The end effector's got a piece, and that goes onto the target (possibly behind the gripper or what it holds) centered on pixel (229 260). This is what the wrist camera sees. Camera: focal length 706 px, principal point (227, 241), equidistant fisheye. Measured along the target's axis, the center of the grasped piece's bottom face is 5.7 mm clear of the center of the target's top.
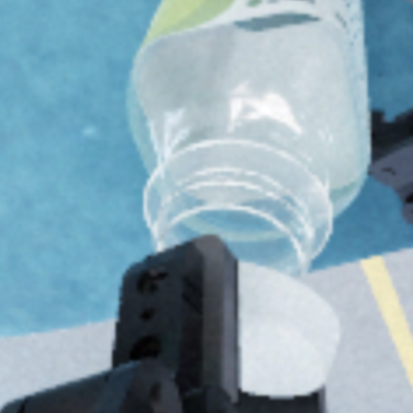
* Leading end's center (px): (255, 311)
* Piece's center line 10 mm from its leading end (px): (241, 350)
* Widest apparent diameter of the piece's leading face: 174 px
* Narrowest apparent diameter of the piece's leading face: 83 px
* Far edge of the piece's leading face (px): (251, 349)
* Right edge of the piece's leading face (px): (339, 337)
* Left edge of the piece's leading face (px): (173, 285)
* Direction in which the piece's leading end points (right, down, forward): [0.32, -0.78, 0.54]
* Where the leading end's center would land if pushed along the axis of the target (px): (257, 292)
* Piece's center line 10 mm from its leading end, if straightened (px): (250, 348)

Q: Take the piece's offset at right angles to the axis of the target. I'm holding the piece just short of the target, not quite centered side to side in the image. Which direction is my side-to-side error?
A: Rightward.

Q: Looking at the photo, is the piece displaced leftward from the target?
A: No

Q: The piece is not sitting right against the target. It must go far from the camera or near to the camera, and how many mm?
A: Near to the camera, by 9.5 mm.

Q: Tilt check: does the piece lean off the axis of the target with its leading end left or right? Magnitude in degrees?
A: 11 degrees right

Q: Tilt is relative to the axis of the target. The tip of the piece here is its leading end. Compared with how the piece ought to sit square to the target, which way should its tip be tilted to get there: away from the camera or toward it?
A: Away from the camera

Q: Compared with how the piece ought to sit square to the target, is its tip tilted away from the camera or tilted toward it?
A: Toward it
